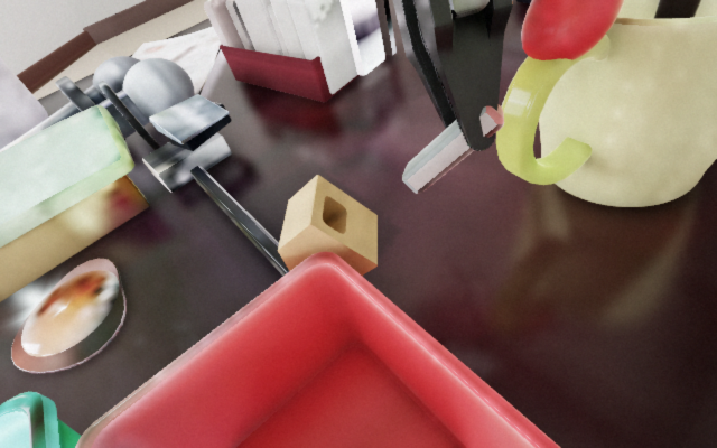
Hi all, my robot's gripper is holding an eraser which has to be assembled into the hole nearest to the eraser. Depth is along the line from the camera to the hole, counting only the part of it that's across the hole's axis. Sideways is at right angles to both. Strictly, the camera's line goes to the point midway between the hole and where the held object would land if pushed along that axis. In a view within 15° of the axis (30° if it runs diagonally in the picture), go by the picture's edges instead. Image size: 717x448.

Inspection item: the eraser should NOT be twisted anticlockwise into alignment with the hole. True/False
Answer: False

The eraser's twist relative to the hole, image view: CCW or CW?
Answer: CW

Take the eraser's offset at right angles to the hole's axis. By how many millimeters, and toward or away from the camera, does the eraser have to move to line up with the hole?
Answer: 5.5 mm toward the camera.

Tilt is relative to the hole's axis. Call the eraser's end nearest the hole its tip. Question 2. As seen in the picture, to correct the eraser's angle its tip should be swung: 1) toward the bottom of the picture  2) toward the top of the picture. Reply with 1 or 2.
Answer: 2

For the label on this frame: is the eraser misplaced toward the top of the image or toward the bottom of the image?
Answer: Bottom

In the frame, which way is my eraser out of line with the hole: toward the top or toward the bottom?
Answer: bottom

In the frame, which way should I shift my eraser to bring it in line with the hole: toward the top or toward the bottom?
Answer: top
